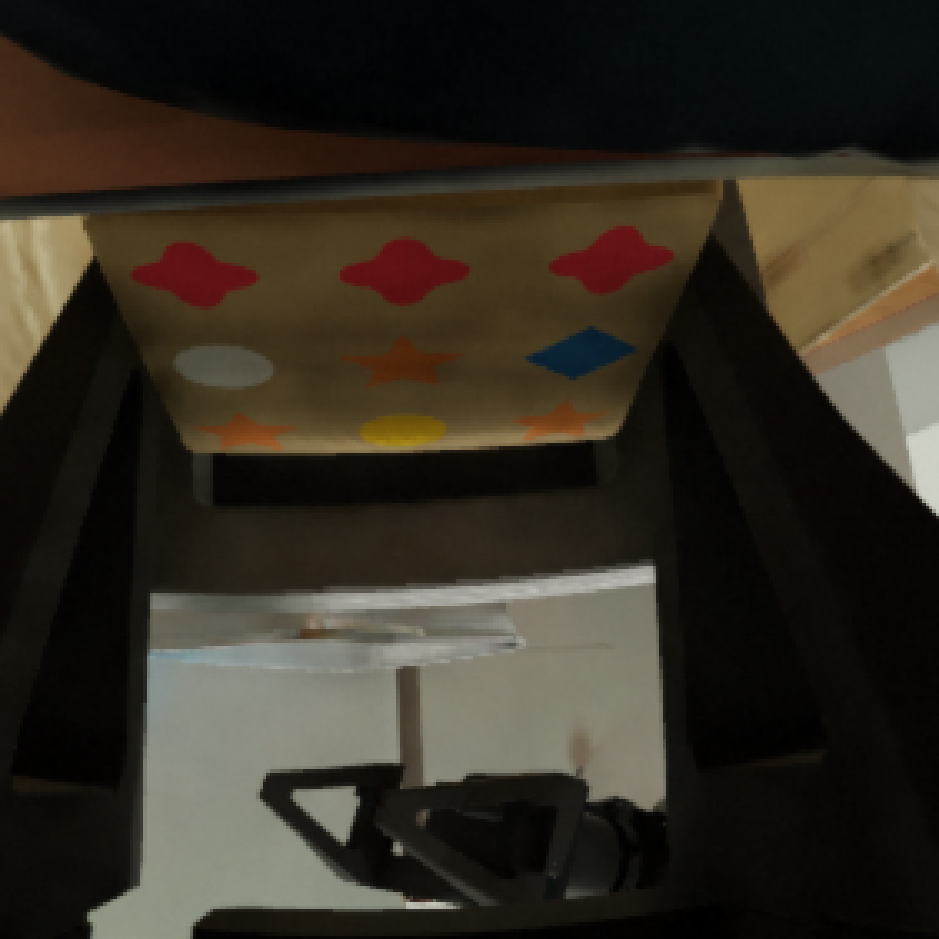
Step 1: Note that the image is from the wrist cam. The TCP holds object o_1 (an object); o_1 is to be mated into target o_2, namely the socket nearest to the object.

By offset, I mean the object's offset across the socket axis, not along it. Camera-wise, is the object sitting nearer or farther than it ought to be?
farther

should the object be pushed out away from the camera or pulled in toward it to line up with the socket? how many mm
pulled in toward the camera, 3.1 mm

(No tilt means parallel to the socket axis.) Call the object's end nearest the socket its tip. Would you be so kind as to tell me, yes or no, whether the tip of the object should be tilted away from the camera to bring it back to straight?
Yes
